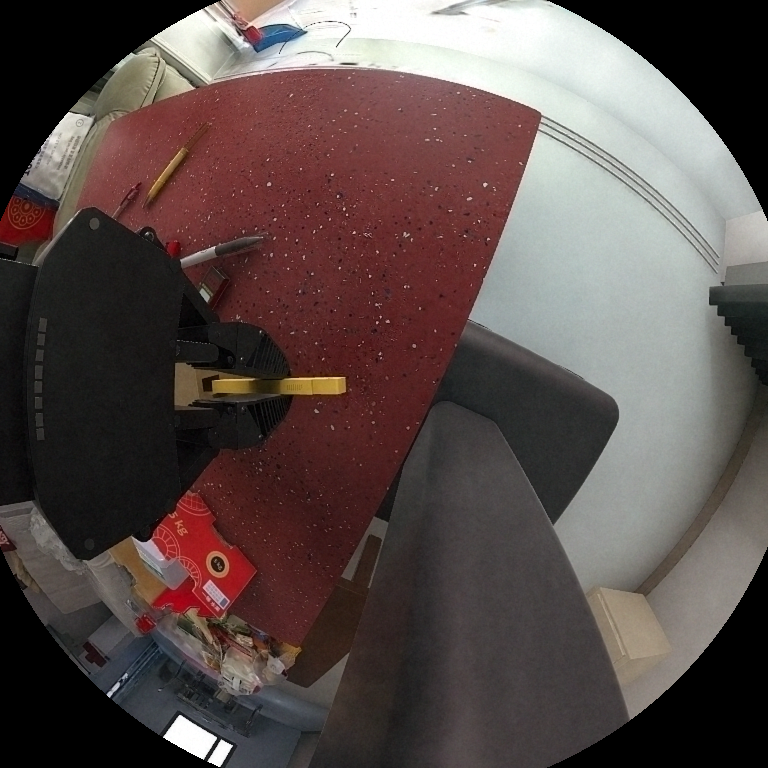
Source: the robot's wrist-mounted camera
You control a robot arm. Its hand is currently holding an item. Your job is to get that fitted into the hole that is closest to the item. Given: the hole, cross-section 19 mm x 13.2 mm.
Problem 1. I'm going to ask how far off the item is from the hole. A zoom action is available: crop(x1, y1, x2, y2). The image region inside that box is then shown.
crop(180, 340, 290, 450)
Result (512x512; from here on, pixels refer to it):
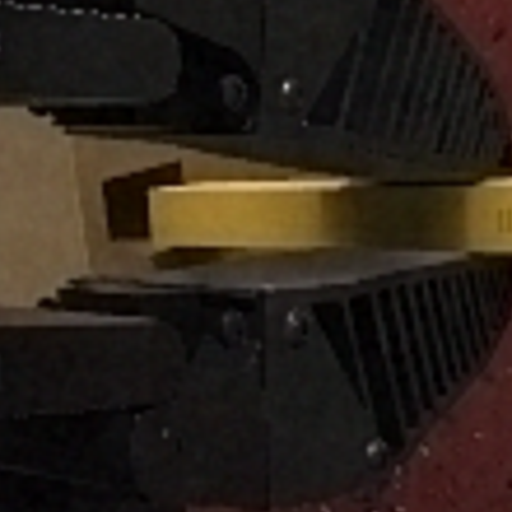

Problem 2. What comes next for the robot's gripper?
Swing the item's back end 6° away from the camera, pivoting on its leading end. Turn it 5° counterclockwise, as seen from its back end. Move the item 6.3 mm toward the camera. Then push it straight in.

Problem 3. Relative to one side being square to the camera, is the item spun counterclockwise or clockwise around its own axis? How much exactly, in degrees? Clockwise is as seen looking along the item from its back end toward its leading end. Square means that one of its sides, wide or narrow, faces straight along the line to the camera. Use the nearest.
Counterclockwise, 6°

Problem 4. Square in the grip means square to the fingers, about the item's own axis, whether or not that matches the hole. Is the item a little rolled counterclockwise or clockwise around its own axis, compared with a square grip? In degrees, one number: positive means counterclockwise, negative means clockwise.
+7
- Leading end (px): (180, 212)
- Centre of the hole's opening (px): (147, 211)
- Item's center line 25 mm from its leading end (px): (286, 213)
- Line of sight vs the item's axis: 41°
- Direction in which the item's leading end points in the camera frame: [-0.96, 0.00, 0.28]
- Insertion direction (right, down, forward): [-0.98, 0.02, 0.18]
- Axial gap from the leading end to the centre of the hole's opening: 1.4 mm
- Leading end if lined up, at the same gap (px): (153, 211)
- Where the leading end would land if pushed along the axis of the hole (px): (174, 213)
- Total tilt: 6°
